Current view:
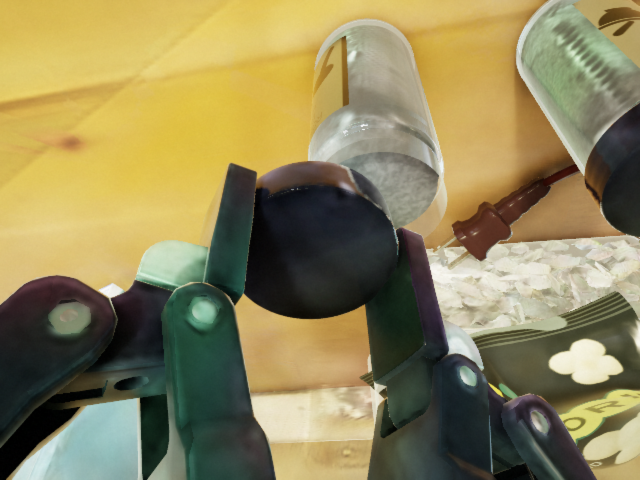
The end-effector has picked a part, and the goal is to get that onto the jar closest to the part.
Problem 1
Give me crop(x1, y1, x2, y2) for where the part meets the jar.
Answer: crop(150, 40, 520, 410)
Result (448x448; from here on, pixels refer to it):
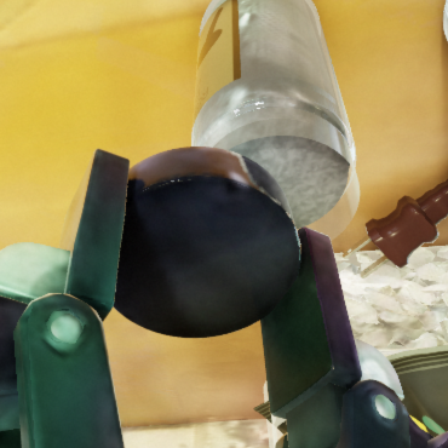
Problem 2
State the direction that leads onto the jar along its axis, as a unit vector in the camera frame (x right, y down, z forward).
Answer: [0.02, -0.72, 0.69]
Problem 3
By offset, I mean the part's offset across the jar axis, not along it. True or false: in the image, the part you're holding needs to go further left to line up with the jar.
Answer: False
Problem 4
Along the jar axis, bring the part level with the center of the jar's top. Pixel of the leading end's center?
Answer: [198, 187]
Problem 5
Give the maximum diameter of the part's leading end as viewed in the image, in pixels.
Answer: 193 px
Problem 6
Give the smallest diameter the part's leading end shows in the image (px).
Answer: 156 px
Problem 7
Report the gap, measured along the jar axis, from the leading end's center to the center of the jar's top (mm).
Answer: 16.1 mm
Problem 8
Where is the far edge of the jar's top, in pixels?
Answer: [271, 233]
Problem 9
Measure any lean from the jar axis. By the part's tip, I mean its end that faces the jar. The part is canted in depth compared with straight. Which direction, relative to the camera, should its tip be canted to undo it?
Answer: Toward the camera
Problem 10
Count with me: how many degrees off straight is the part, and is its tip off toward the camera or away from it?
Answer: 9 degrees, away from the camera.
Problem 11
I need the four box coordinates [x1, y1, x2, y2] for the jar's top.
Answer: [200, 118, 349, 233]
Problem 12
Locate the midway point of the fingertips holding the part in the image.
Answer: [201, 219]
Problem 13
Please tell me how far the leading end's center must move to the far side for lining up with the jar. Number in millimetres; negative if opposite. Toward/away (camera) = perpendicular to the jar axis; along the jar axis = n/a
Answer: -1.2
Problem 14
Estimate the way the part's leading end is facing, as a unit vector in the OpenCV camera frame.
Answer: [-0.05, -0.60, 0.80]
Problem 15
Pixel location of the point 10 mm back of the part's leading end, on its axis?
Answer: [197, 259]
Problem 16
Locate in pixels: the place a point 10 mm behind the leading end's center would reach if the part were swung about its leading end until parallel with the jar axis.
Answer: [194, 264]
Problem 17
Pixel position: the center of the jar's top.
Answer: [273, 181]
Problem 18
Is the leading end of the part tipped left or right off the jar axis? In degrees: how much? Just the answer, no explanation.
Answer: left, 5°
